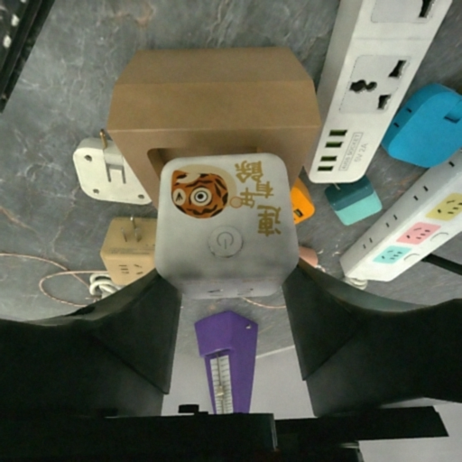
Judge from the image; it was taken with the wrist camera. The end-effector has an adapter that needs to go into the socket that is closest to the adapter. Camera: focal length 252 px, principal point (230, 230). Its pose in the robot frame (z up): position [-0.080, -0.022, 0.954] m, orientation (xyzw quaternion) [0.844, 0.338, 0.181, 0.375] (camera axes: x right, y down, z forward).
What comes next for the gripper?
Tilt the adapter's back end 3 degrees to the far side, pivoting on its leading end. Move the adapter 9.9 mm left and 15.3 mm to the far side. Then guide it straight in.
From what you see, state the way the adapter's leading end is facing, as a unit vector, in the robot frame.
[-0.21, 0.22, -0.95]
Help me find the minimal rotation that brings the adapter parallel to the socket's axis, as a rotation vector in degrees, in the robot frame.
[2, 2, 0]
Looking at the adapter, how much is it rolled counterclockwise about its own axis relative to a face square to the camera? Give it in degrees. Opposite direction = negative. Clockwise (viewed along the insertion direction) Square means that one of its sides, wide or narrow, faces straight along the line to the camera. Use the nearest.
2
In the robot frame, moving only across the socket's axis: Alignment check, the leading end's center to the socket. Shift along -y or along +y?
-y
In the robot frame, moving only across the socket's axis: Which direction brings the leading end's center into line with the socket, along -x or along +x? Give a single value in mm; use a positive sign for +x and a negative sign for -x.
2.6
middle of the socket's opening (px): (208, 179)
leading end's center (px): (225, 185)
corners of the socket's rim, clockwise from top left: (143, 148), (264, 145), (253, 200), (170, 202)
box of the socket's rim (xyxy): [143, 145, 264, 202]
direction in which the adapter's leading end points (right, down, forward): [-0.04, -0.92, 0.39]
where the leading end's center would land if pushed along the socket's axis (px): (224, 165)
